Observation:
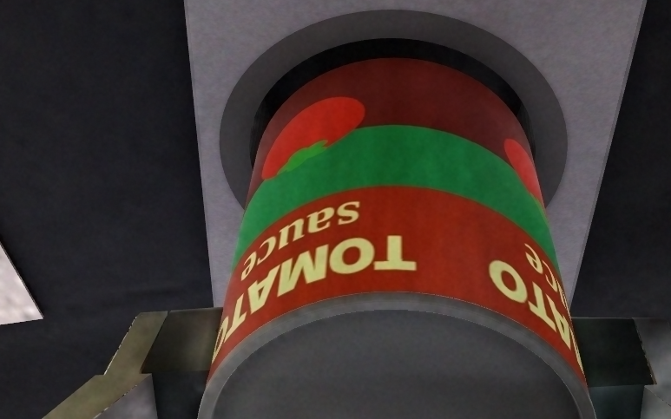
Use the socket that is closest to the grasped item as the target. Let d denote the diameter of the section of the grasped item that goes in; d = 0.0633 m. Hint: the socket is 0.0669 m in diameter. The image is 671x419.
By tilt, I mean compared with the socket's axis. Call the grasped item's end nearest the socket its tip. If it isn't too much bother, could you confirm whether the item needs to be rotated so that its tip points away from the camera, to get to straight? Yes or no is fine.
No
